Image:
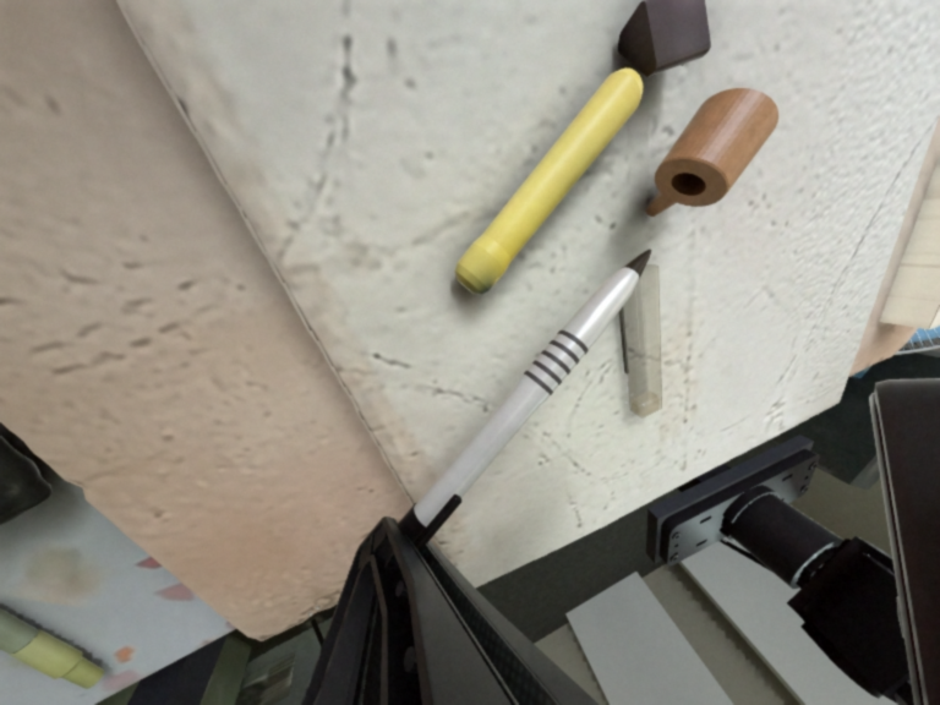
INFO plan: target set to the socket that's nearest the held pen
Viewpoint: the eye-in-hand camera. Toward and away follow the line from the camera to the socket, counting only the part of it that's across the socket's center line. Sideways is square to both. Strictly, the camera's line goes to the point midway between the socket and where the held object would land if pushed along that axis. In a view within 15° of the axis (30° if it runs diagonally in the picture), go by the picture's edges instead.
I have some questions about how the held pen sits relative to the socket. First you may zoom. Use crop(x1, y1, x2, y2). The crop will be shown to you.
crop(540, 30, 820, 310)
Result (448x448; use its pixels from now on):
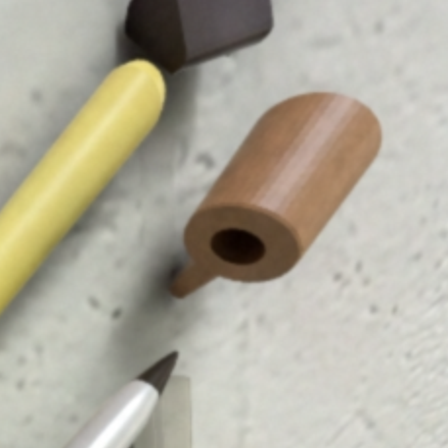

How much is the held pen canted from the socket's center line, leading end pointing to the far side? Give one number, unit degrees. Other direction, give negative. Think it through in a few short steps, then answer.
If it were straight, the held pen would be seen about 67° from end-on
It's seen about 56° from end-on
Its rear end leans 67 - 56 = 11° to the near side, so its leading end points to the far side
=> +11

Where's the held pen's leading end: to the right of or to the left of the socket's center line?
right

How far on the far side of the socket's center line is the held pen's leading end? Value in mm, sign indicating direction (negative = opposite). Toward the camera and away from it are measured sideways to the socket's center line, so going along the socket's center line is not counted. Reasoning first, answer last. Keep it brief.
Leading end at (176, 351), socket at (236, 247)
Gap along the axis ≈ 22.5 mm
Pushed straight in, it lands at (255, 242)
Its miss has a component of 12.2 px to the near side
Scale that way ≈ 3.94 px/mm
Offset = 12.2 / 3.94 = 3.1 mm
=> -3.1
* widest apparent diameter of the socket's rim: 56 px
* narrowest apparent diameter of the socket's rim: 35 px
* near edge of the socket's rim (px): (247, 231)
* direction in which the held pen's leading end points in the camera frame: [0.65, -0.76, 0.00]
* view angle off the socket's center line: 58°
